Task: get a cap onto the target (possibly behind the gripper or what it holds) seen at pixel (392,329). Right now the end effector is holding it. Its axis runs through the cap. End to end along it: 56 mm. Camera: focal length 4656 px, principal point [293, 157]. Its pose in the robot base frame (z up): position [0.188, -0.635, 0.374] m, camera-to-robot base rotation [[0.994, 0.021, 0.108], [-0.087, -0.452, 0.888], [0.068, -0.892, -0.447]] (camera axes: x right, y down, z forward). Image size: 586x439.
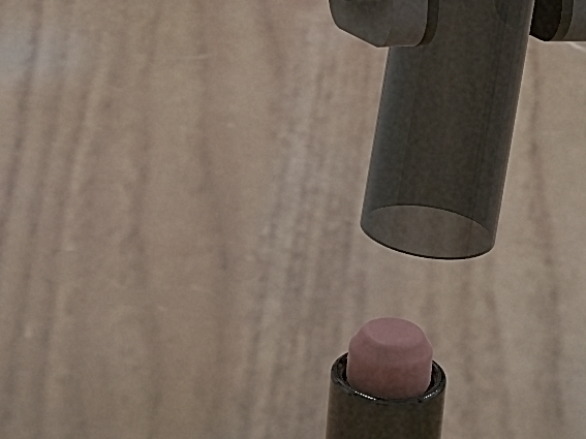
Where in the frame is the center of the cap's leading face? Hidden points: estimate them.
[427, 232]
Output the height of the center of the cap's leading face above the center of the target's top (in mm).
13
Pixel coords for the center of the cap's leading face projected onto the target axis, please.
[400, 245]
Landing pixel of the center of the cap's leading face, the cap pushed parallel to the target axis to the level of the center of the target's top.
[419, 316]
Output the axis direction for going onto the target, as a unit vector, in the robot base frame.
[0.00, 0.00, -1.00]
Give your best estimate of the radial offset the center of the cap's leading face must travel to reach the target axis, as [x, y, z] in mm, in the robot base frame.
[-4.2, -3.9, 0.0]
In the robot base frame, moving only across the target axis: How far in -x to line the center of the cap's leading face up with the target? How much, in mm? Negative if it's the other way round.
+4
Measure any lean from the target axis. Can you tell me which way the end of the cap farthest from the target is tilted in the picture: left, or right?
Right
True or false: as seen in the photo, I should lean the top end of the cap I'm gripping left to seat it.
True
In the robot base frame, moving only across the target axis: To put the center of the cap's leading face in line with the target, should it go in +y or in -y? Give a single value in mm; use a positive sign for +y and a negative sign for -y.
-4
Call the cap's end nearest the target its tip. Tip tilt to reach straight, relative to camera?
5° away from the camera.
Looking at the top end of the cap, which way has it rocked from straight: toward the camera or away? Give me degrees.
Away from the camera, 5°
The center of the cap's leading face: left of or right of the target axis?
right
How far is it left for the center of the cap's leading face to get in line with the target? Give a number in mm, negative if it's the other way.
+4
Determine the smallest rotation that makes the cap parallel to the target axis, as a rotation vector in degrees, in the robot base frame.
[4, -4, 0]
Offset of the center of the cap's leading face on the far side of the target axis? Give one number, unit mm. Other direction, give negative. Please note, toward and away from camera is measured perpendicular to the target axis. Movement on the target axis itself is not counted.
+4
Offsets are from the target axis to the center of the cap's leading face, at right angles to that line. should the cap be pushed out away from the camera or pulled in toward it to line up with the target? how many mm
pulled in toward the camera, 4 mm
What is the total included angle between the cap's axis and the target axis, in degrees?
6
